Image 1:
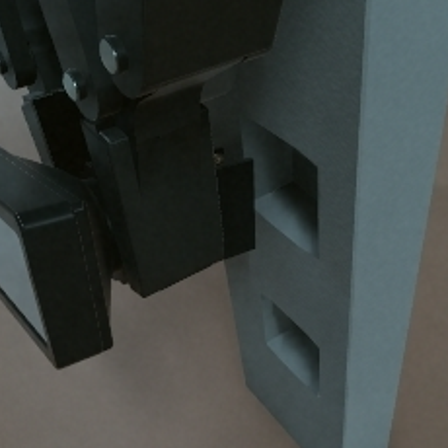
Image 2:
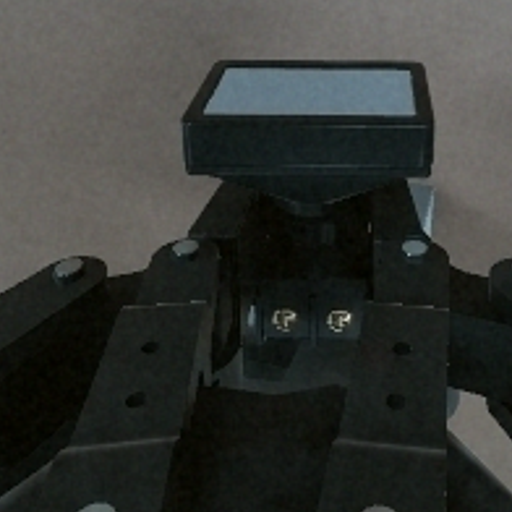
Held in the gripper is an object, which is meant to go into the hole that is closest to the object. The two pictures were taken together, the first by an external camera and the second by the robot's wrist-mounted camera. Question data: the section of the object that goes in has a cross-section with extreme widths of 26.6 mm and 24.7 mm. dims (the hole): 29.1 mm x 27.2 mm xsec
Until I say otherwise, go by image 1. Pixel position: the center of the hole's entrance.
(279, 187)
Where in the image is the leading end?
(224, 191)
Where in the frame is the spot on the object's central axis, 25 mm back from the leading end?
(138, 216)
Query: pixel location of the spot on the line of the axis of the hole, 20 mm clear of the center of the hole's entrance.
(208, 224)
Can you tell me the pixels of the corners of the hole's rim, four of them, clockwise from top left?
(238, 110), (318, 163), (318, 262), (249, 206)
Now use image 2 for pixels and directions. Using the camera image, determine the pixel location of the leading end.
(318, 309)
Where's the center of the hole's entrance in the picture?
(239, 336)
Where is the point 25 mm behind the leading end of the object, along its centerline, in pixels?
(316, 221)
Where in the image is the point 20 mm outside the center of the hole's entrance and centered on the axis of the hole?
(245, 254)
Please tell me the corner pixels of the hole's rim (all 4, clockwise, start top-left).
(206, 295), (313, 316), (279, 385), (155, 357)
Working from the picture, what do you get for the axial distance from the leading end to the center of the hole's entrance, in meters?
0.0057 m
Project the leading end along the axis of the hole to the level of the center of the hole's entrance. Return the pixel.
(316, 332)
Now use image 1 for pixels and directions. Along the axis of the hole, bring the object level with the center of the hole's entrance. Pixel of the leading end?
(242, 182)
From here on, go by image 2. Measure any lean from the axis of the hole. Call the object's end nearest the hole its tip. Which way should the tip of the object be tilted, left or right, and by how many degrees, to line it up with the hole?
Left, 6 degrees
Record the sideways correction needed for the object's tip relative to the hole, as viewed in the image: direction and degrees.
Left, 6°
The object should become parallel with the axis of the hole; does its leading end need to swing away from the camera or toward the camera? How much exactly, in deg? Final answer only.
toward, 12 deg
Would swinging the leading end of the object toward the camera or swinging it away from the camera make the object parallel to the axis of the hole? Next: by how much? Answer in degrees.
toward, 12 deg
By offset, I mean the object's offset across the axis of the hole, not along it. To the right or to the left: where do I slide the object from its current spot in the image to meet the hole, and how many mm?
To the left, 18.3 mm
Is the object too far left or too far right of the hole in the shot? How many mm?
Right, 18.3 mm
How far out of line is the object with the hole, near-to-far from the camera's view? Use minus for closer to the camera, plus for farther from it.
+2.5 mm
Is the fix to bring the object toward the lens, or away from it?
Toward the lens, 2.5 mm.
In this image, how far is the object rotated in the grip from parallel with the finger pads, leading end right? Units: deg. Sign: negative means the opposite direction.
0
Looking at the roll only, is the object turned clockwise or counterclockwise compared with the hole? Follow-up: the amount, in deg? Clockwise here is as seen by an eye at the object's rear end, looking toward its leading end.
counterclockwise, 11 deg
